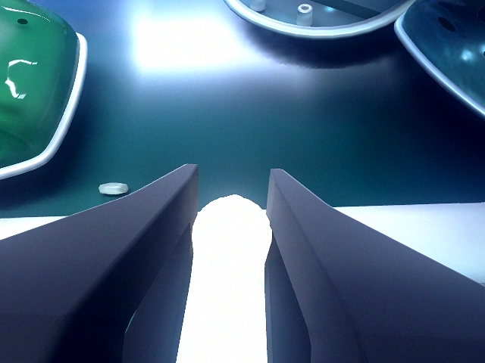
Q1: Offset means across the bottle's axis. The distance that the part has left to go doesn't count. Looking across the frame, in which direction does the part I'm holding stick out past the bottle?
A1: To the right.
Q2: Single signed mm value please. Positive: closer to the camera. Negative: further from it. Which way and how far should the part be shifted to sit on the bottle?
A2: 2.2
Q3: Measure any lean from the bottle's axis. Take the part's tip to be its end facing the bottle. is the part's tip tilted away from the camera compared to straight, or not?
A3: yes
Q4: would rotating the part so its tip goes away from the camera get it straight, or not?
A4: no
